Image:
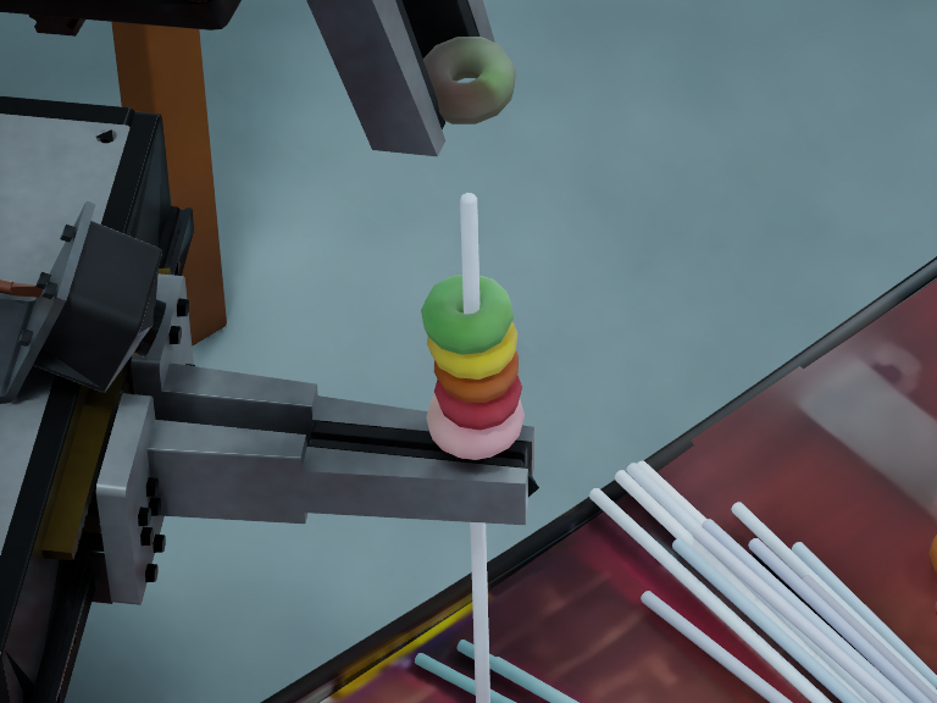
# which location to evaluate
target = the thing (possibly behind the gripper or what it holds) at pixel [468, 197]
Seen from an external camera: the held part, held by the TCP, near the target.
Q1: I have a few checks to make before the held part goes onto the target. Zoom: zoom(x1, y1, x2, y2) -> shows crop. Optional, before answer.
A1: zoom(370, 60, 600, 290)
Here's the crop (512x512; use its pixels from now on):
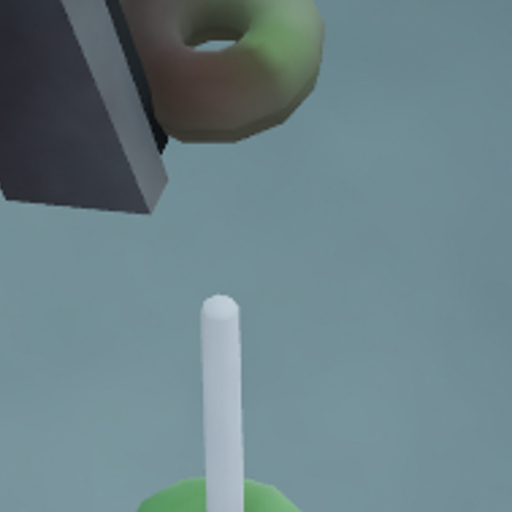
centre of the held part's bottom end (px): (219, 77)
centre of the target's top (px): (219, 305)
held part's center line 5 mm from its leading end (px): (213, 35)
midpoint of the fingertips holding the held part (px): (140, 72)
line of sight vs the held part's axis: 44 degrees
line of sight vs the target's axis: 46 degrees
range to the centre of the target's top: 62.4 cm
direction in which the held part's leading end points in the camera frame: [0.10, 0.63, 0.77]
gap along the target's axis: 28.5 mm
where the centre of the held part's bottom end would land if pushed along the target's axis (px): (223, 325)

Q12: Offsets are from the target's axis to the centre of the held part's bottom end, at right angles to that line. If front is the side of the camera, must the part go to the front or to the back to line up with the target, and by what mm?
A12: To the back, 2.5 mm.

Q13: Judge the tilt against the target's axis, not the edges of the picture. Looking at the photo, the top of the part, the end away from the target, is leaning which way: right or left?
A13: left

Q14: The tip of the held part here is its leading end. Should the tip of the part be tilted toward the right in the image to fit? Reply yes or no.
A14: no

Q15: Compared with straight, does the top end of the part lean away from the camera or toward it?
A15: toward

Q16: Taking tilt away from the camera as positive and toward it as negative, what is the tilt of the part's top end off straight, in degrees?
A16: -4°

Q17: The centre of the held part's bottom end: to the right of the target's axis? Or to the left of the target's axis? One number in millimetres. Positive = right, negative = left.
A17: 0.3
